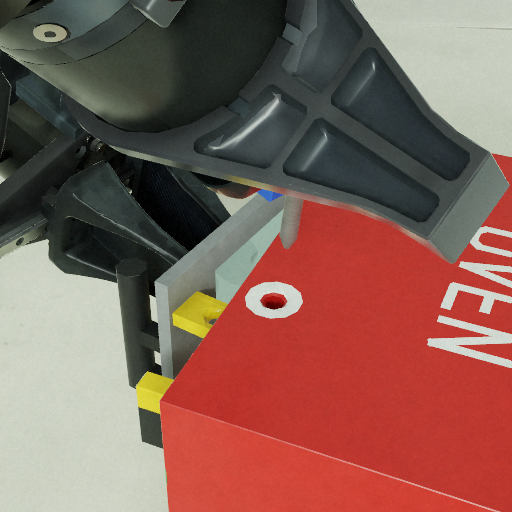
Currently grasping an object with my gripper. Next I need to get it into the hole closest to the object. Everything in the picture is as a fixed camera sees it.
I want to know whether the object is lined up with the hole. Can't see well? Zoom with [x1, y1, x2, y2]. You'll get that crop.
[180, 140, 400, 360]
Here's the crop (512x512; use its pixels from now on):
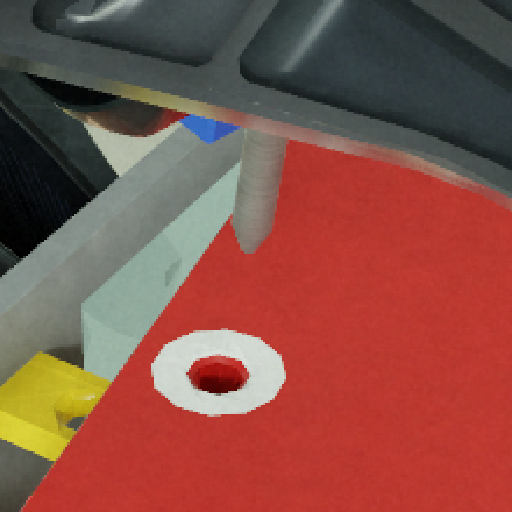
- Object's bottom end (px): [248, 249]
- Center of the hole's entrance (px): [218, 371]
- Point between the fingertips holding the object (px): [329, 10]
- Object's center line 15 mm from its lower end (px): [260, 171]
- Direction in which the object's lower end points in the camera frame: [-0.10, 0.72, 0.68]
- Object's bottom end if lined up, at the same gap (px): [220, 241]
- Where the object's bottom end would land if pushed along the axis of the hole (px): [244, 380]
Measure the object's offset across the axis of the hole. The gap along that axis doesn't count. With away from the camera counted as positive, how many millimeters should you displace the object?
2 mm
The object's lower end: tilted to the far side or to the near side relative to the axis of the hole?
Far side
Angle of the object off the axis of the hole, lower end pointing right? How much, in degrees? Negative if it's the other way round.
-6
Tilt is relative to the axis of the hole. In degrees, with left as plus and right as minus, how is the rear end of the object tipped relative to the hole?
-6°
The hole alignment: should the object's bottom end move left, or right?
Left
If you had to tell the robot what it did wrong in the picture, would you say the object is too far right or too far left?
I'd say it's too far right.
